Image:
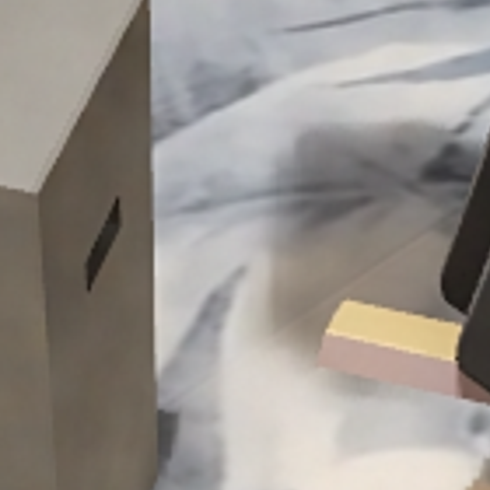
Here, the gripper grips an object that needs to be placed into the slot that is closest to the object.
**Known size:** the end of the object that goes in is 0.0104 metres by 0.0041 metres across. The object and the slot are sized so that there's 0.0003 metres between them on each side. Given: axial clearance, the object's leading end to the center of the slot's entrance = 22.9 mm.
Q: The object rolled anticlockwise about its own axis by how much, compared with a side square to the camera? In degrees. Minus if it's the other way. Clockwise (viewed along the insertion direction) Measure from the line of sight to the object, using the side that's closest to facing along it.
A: +21

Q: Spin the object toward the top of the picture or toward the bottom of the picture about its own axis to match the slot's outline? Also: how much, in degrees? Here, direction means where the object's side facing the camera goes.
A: 24 deg down

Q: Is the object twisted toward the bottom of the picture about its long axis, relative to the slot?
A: no

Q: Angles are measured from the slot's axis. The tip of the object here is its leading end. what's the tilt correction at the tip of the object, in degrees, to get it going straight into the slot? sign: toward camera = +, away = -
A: -8°

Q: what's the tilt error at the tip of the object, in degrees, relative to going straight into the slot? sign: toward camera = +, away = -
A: +8°

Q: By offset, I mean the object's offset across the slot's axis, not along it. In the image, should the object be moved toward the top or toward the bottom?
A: Top

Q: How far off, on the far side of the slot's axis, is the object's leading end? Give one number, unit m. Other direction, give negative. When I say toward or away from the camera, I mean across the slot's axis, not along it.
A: +0.0048

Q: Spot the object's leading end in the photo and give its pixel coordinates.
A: (324, 330)

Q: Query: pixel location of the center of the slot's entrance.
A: (103, 243)

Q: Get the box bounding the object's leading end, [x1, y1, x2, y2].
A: [316, 295, 333, 366]

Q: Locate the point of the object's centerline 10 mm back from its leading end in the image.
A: (420, 351)

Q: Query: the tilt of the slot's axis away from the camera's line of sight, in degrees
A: 76

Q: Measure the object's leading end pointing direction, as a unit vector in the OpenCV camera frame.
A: [-0.97, -0.22, -0.10]

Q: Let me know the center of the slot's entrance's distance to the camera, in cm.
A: 21.9 cm

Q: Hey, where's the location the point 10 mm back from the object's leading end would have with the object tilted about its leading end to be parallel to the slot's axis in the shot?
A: (420, 348)

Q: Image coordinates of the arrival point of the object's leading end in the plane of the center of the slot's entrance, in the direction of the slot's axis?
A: (106, 287)

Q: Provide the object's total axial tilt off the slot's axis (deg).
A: 8
